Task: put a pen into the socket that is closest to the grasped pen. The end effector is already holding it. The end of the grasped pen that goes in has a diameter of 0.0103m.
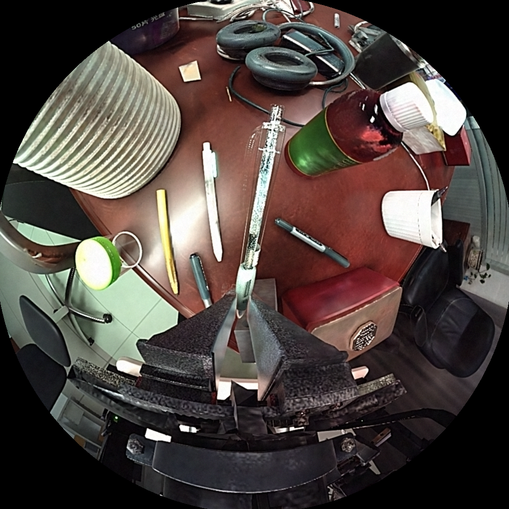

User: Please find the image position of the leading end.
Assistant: (239,317)
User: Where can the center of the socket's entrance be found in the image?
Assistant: (249,322)
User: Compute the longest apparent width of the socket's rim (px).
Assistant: 14
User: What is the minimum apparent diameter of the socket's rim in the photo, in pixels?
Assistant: 8
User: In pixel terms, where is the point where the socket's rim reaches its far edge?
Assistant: (248,318)
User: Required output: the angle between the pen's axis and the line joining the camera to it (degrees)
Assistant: 32
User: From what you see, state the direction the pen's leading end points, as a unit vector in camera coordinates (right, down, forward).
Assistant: [-0.16, 0.78, 0.60]
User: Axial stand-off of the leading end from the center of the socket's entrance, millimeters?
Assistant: 7 mm
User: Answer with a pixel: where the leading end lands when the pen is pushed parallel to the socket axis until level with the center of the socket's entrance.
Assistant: (240,323)
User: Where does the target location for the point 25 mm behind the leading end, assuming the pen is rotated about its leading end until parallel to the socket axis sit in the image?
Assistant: (233,290)
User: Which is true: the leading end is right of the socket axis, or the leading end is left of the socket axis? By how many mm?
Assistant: 7 mm left
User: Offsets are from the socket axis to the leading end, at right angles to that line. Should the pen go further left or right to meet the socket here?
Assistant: right
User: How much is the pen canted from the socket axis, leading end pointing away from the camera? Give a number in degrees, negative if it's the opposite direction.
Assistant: 25
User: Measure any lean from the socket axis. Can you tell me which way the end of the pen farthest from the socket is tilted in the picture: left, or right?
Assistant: Right
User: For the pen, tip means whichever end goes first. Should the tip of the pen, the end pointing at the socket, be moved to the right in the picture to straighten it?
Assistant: Yes
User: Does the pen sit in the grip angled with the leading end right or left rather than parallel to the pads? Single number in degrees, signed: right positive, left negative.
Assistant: -1
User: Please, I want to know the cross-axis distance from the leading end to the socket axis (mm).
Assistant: 7
